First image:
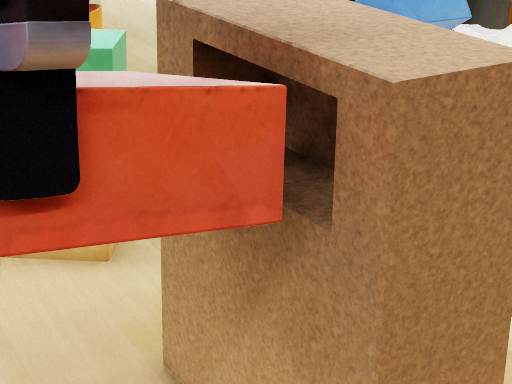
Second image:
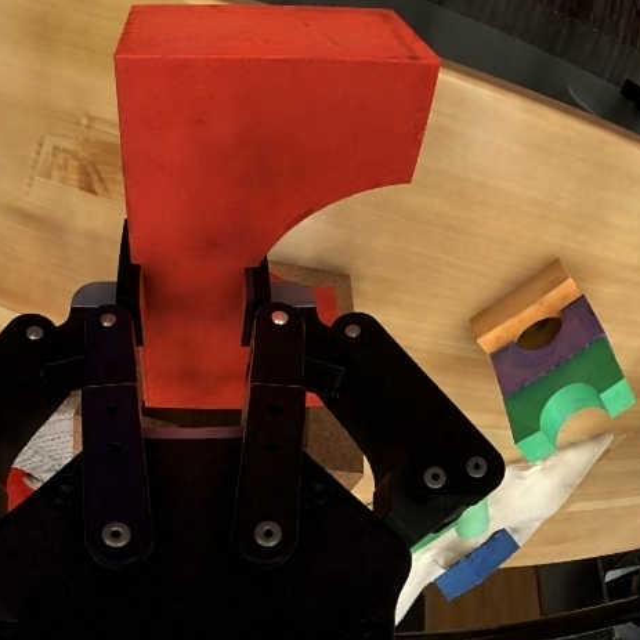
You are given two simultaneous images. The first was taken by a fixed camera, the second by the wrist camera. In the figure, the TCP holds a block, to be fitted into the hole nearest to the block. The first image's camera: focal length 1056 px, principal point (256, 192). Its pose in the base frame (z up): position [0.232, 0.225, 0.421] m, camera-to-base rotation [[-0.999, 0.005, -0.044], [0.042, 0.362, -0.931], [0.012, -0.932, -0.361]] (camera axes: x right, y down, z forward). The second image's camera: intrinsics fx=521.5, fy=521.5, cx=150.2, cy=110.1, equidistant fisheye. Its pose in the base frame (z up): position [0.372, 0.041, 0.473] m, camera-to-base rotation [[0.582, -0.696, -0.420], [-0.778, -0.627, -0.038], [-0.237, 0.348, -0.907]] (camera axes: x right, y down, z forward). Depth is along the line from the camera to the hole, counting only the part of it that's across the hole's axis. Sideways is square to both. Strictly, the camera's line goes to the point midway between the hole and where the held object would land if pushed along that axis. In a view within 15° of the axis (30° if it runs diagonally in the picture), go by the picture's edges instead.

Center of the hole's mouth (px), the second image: (227, 400)
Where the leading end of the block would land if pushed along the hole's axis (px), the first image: (257, 129)
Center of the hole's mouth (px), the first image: (257, 128)
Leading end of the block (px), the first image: (198, 140)
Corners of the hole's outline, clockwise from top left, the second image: (154, 351), (310, 383), (307, 449), (132, 413)
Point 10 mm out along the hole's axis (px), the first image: (228, 134)
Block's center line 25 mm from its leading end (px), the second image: (242, 339)
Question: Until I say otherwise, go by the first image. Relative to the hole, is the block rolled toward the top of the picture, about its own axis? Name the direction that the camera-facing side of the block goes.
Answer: Yes
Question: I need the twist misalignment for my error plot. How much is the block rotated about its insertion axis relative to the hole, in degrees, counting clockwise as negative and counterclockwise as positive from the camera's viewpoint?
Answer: 10°
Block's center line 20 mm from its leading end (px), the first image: (140, 143)
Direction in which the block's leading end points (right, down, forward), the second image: [0.04, 0.87, 0.49]
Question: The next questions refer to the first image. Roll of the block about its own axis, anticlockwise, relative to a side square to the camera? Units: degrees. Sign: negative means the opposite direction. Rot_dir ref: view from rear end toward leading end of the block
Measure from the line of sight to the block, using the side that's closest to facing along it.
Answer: -8
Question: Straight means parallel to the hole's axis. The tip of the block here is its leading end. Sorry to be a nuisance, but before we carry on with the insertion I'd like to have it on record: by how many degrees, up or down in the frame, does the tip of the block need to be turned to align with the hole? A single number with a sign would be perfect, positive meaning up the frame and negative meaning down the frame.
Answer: +6°
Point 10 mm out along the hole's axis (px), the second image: (231, 386)
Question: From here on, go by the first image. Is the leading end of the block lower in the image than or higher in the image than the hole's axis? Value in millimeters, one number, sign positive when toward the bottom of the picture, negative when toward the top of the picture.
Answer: 0.2
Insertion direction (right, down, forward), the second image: [-0.11, 0.92, 0.38]
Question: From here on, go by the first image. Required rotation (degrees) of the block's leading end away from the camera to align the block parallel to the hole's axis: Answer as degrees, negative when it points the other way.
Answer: -9
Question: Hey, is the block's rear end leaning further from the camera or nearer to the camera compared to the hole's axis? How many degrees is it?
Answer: 9 deg nearer
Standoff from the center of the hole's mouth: 19.9 mm
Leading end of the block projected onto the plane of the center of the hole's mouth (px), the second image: (227, 399)
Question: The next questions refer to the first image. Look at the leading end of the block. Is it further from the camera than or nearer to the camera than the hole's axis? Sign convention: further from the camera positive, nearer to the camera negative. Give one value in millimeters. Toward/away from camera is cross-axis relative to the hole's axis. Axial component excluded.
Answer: 0.2
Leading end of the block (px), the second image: (236, 372)
